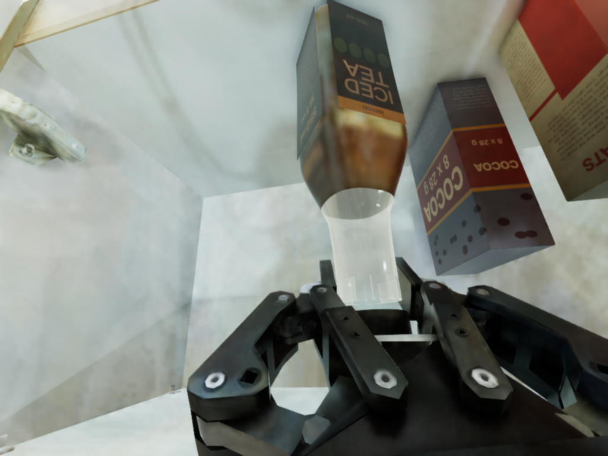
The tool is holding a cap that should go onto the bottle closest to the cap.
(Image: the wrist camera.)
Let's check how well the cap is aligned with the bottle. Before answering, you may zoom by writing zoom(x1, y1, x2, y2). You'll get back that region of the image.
zoom(290, 230, 420, 360)
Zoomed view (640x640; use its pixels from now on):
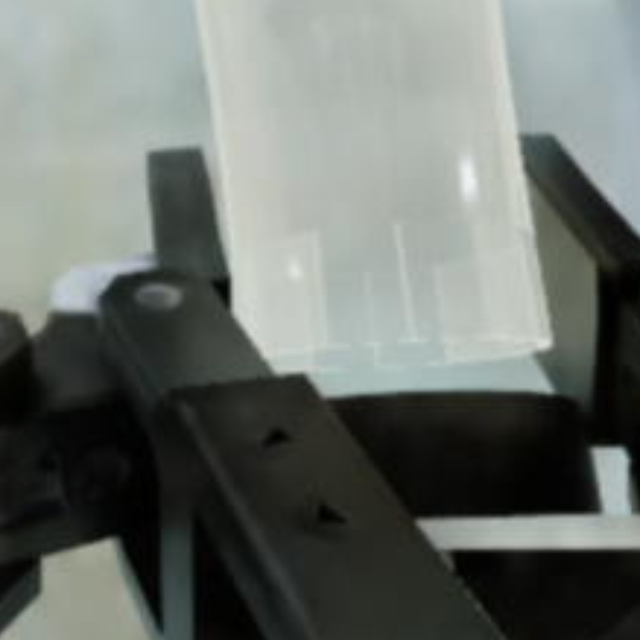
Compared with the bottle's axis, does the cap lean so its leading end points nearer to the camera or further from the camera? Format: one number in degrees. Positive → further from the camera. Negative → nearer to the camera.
4.2
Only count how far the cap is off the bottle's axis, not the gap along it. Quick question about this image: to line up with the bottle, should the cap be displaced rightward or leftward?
It should be displaced rightward.
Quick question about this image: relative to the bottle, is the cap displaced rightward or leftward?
It's displaced leftward.
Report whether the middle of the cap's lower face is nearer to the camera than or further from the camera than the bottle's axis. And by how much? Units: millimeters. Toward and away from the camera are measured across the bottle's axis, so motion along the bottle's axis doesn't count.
Unclear from this view: somewhere between 12 mm nearer and 6 mm further. A closer look or another angle would help.
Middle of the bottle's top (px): (393, 356)
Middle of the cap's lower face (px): (391, 415)
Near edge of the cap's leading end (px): (387, 392)
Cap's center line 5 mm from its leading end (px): (397, 462)
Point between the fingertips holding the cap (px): (343, 210)
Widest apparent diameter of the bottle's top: 316 px
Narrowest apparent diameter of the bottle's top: 25 px
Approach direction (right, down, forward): [-0.04, -0.93, 0.36]
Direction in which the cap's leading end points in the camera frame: [-0.02, -0.90, 0.43]
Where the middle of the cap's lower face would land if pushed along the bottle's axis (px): (384, 357)
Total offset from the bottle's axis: 1 mm
